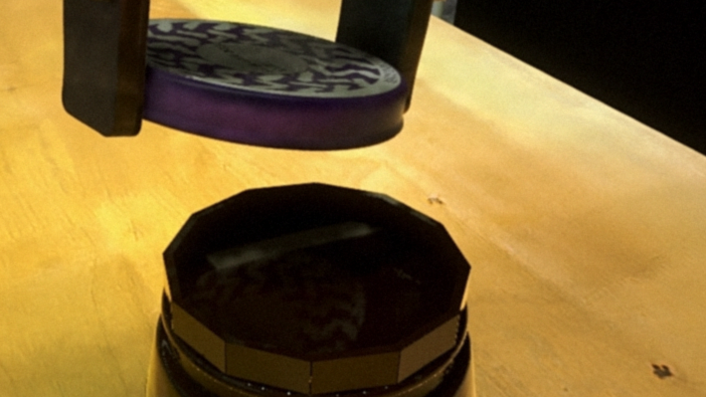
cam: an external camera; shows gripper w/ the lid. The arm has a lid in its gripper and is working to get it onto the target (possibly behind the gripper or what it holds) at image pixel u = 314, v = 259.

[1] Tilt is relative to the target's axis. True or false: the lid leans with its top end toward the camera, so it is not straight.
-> False

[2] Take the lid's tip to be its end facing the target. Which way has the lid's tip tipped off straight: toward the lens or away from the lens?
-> Toward the lens, by 11°.

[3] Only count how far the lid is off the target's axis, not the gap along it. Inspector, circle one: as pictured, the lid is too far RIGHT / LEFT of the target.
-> Left

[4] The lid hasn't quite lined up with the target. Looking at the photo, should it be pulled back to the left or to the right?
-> It should be pulled back to the right.

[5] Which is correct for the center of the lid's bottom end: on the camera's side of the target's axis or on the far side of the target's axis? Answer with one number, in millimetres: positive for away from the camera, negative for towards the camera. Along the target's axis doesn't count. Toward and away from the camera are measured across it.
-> 30.4

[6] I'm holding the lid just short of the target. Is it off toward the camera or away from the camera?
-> It's off away from the camera.

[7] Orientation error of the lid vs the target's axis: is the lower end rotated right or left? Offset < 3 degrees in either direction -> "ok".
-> Left

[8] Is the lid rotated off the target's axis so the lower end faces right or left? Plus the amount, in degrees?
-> 9 degrees left
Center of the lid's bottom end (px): (246, 97)
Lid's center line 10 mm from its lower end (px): (253, 52)
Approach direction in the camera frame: [0.03, 0.84, 0.54]
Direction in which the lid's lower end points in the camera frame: [-0.14, 0.92, 0.38]
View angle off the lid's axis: 75 degrees
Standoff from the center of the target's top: 20.5 mm
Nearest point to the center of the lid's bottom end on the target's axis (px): (318, 169)
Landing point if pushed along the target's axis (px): (246, 180)
